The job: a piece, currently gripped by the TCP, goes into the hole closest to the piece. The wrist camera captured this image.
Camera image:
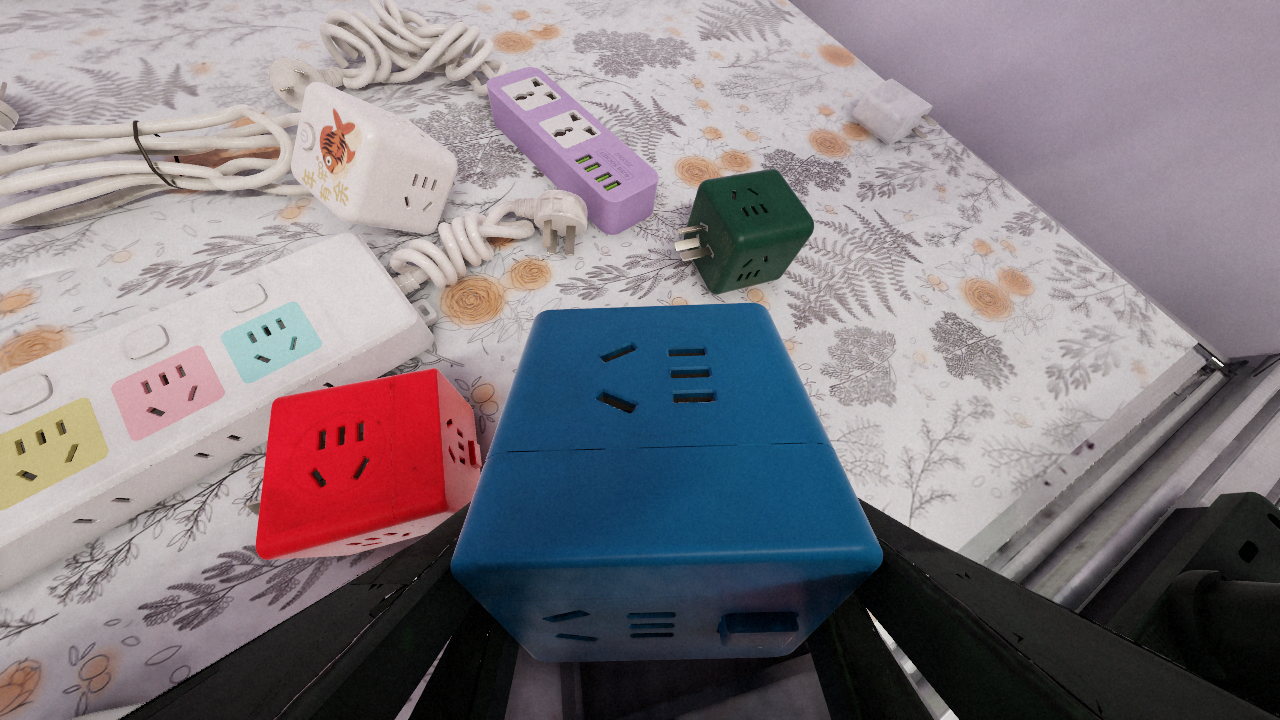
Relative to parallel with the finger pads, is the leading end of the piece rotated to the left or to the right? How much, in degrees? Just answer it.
0°
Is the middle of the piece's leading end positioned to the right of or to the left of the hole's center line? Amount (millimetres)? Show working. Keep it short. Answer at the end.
Leading end at (656, 533), hole at (674, 555)
Gap along the axis ≈ 9.5 mm
Pushed straight in, it lands at (657, 552)
Its miss has a component of 16.9 px to the left
Scale that way ≈ 3.32 px/mm
Offset = 16.9 / 3.32 = 5.1 mm
So: Left, 5.1 mm
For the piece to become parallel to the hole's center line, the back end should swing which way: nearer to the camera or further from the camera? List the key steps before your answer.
Leading end at (656, 533)
50 mm back along its center line: (656, 424)
If it were straight, that would be at (654, 397)
The difference has a component of 24.6 px nearer to the camera
At about 3.09 px/mm, that's 24.6 / 3.09 = 8.0 mm
Its back end leans asin(8.0 / 50) = 9° that way, so its leading end points further from the camera
So: Further
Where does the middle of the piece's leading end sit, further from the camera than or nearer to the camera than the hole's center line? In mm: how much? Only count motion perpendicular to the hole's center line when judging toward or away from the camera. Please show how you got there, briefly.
Leading end at (656, 533), hole at (674, 555)
Gap along the axis ≈ 9.5 mm
Pushed straight in, it lands at (657, 552)
Its miss has a component of 2.5 px further from the camera
Scale that way ≈ 3.22 px/mm
Offset = 2.5 / 3.22 = 0.8 mm
So: Further, 0.8 mm
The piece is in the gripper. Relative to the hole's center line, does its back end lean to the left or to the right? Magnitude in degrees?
Right, 1°
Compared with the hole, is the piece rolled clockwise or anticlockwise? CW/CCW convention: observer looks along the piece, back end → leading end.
Clockwise
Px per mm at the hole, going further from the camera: 3.2
